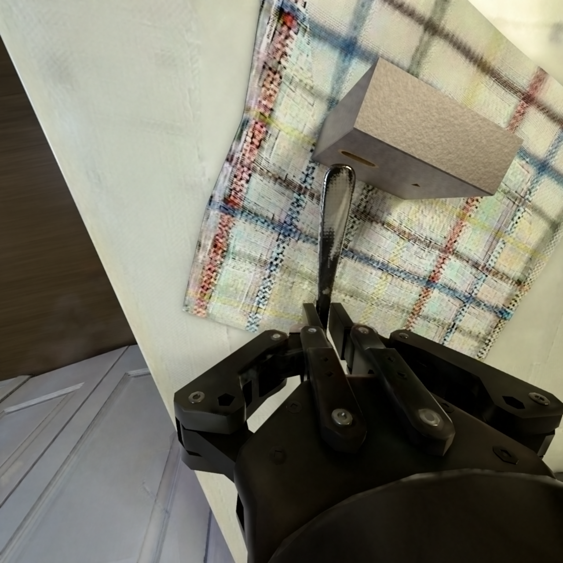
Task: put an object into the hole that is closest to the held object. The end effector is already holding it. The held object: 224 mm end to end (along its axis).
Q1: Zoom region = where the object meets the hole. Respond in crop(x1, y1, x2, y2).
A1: crop(240, 100, 440, 300)
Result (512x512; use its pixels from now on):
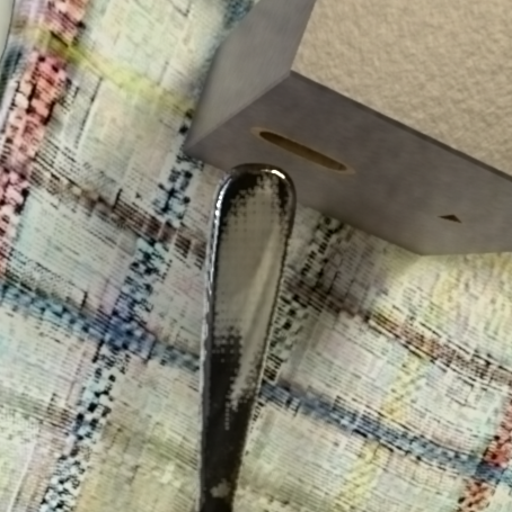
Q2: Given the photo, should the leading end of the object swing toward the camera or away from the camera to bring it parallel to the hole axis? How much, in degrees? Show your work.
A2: If it were straight, the object would be seen about 75° from end-on
It's seen about 85° from end-on
Its back end leans 85 - 75 = 10° away from the camera, so its leading end points toward the camera
Answer: away, 10 degrees
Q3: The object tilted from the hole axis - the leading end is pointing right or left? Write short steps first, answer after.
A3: Leading end at (260, 163)
50 mm back along its center line: (229, 388)
If it were straight, that would be at (177, 382)
The difference has a component of 51.3 px right
At about 4.19 px/mm, that's 51.3 / 4.19 = 12.2 mm
Its back end leans asin(12.2 / 50) = 14° that way, so its leading end points left
Answer: left
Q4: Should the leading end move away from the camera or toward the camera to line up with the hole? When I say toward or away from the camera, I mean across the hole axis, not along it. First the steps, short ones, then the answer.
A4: Leading end at (260, 163), hole at (303, 151)
Gap along the axis ≈ 4.0 mm
Pushed straight in, it lands at (267, 143)
Its miss has a component of 3.4 px away from the camera
Scale that way ≈ 1.56 px/mm
Offset = 3.4 / 1.56 = 2.2 mm
Answer: toward
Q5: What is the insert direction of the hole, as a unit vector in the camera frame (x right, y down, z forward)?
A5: [0.33, -0.92, -0.24]
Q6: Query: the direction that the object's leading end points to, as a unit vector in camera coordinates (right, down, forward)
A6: [0.06, -0.93, -0.37]
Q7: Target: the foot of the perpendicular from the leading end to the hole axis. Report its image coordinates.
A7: (295, 171)
